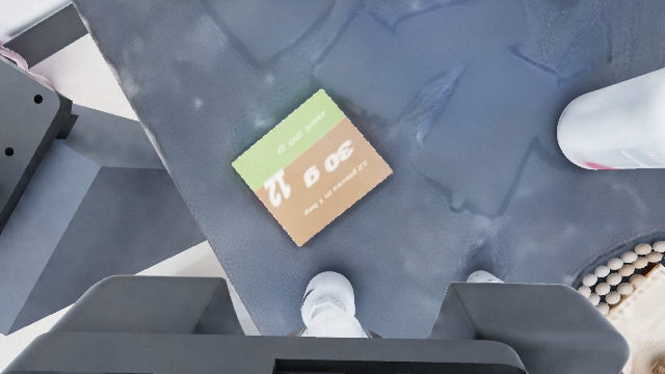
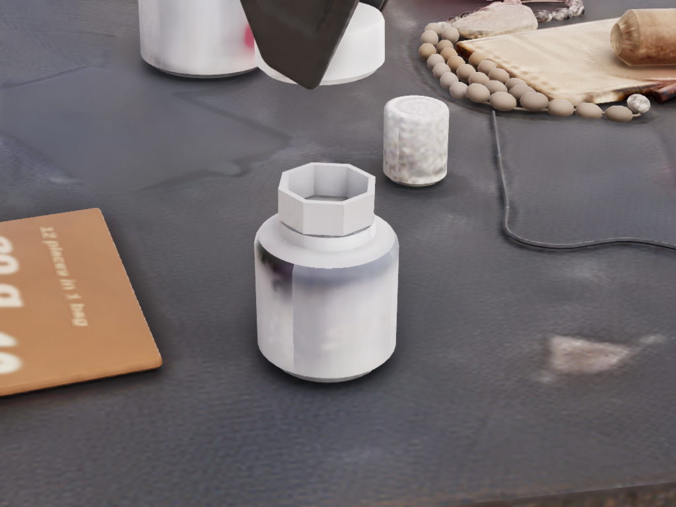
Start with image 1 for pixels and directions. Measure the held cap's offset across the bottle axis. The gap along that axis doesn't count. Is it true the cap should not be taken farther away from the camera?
No

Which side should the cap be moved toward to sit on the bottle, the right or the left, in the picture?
left

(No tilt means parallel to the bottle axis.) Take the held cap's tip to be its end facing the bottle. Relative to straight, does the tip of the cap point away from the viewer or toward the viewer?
away
